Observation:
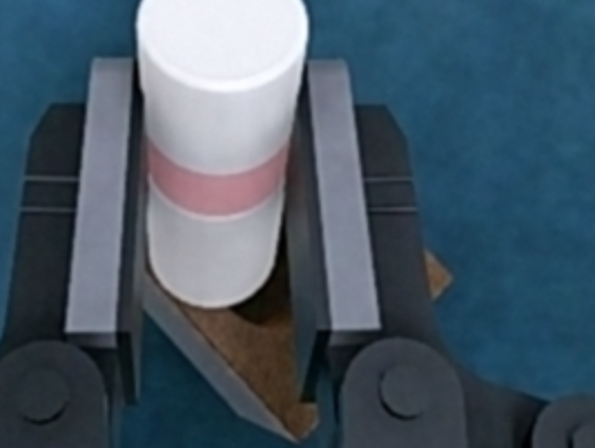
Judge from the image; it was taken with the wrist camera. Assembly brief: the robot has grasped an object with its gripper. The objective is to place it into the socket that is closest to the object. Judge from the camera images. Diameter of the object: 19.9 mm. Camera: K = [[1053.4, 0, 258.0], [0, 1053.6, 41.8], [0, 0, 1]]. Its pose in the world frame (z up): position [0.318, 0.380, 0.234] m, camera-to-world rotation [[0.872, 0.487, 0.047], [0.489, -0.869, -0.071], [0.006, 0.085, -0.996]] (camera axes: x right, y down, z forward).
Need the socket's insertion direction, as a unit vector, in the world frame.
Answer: [0.00, -0.38, -0.92]
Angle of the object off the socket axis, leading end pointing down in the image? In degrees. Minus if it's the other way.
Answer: 22
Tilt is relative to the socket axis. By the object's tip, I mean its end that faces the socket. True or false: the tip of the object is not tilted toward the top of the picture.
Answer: True
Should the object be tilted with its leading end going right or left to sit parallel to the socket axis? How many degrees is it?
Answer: 7 deg left
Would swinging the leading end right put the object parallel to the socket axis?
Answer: No
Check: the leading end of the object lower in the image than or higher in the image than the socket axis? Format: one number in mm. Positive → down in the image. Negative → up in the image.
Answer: -0.4
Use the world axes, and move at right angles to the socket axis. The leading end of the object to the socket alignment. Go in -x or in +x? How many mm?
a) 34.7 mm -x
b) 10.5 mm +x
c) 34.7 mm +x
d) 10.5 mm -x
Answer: b
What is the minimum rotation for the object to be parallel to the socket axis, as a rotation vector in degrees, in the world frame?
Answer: [16, 15, -6]
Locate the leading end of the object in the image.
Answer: (212, 250)
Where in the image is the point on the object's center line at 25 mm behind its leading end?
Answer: (215, 171)
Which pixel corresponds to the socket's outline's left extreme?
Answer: (207, 254)
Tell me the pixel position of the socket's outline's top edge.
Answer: (277, 184)
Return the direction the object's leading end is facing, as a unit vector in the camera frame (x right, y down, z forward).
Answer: [-0.06, 0.60, 0.80]
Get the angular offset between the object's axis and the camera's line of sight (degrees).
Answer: 26
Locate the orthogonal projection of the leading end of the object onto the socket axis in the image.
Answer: (283, 253)
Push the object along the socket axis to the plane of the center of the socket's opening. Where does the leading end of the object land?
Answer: (208, 251)
